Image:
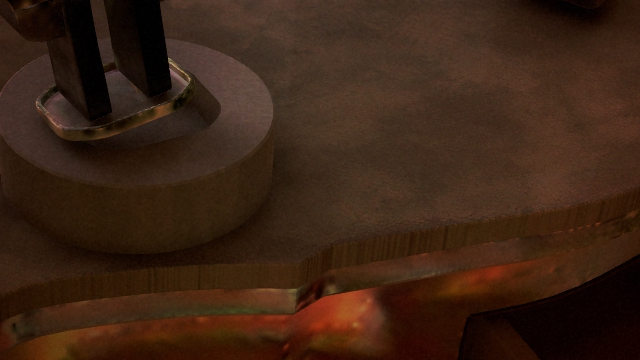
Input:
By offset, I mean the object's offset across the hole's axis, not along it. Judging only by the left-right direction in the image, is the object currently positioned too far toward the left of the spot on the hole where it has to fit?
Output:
Yes
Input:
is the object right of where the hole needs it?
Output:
no
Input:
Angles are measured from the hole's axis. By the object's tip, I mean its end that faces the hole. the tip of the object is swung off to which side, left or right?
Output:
right
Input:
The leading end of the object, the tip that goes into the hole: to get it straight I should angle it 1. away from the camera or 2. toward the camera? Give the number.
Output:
1
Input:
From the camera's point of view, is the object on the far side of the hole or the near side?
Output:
The near side
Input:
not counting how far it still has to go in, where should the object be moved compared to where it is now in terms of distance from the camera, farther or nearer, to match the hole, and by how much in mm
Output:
farther, 6 mm
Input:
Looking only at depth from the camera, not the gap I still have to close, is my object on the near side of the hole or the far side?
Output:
It's on the near side.
